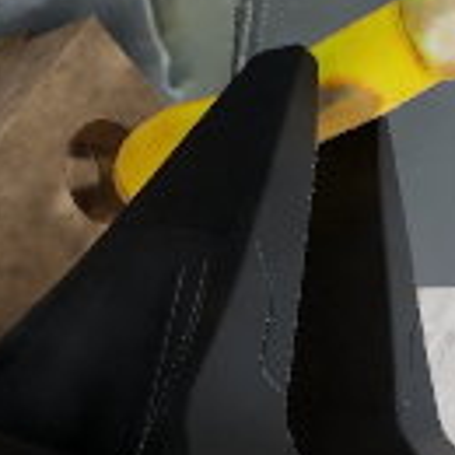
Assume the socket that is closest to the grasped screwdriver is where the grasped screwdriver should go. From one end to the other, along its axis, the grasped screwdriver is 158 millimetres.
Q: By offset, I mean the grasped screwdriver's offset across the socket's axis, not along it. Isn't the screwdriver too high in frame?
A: No
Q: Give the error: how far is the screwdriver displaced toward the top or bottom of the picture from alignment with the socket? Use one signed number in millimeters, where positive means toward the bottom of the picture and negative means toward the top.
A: +3.2 mm
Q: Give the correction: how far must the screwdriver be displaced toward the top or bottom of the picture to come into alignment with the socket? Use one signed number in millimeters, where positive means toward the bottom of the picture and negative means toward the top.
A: -3.2 mm
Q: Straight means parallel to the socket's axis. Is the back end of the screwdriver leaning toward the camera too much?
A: No
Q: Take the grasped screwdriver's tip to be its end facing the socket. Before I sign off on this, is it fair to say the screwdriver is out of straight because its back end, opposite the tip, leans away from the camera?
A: Yes
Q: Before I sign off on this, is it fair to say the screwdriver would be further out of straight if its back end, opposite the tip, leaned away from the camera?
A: Yes
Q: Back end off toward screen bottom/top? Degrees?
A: Toward screen top, 16°
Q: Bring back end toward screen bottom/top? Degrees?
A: Toward screen bottom, 16°
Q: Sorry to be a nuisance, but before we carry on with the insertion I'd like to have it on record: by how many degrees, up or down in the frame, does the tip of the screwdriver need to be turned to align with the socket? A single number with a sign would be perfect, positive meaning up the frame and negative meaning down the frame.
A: +16°
